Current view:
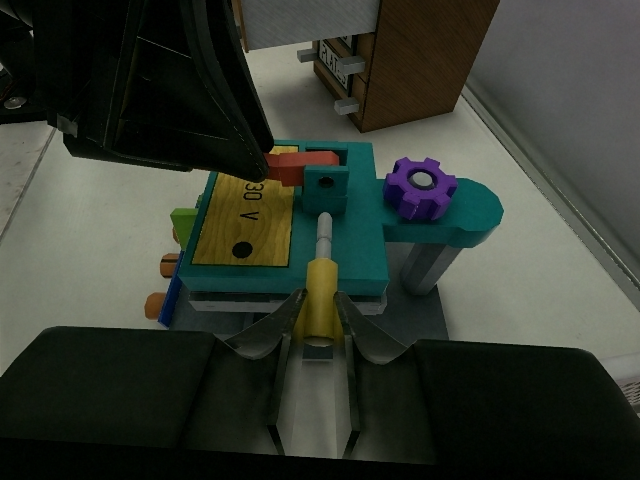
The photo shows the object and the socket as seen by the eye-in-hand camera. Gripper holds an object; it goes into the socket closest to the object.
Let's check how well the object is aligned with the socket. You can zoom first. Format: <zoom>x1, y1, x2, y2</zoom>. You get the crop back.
<zoom>250, 130, 370, 250</zoom>
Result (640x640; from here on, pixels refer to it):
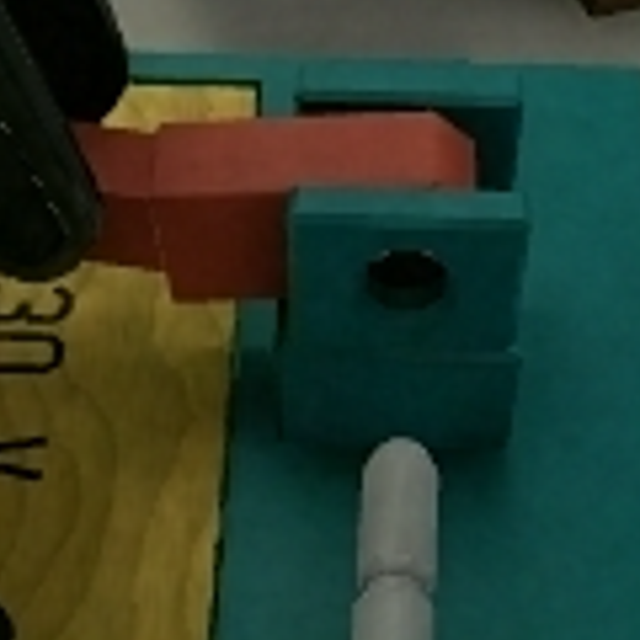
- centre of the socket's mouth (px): (406, 289)
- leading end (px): (402, 452)
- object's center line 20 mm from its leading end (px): (394, 603)
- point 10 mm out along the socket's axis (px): (404, 352)
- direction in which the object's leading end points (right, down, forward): [0.05, -0.82, 0.58]
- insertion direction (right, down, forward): [0.03, -0.83, 0.56]
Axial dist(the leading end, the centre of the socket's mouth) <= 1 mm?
no
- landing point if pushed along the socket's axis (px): (406, 277)
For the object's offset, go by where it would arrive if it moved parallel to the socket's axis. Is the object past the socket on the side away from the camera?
No
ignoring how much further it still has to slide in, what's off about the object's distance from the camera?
it's too close
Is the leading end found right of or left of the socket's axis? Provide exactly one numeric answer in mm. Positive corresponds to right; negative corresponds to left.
0.0
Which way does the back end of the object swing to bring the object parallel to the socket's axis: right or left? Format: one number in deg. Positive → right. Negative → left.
1
